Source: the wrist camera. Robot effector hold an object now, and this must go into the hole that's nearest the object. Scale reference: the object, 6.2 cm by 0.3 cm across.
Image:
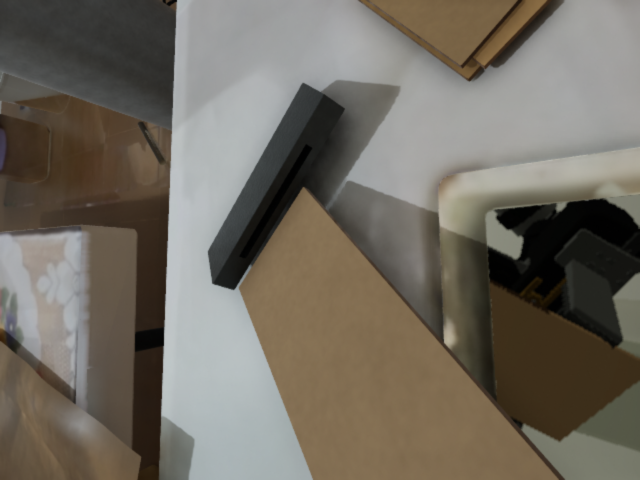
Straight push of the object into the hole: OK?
Not yet. Swing the object's rear end 4° to the left and 5° toward the viewer, pivoting on its leading end. Move the object 8 mm to the right and 17 mm toward the viewer. Then slide it straight in.
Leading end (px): (271, 240)
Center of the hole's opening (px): (274, 204)
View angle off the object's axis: 39°
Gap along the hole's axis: 1 mm
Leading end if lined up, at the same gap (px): (274, 205)
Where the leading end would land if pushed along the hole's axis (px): (271, 239)
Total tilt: 7°
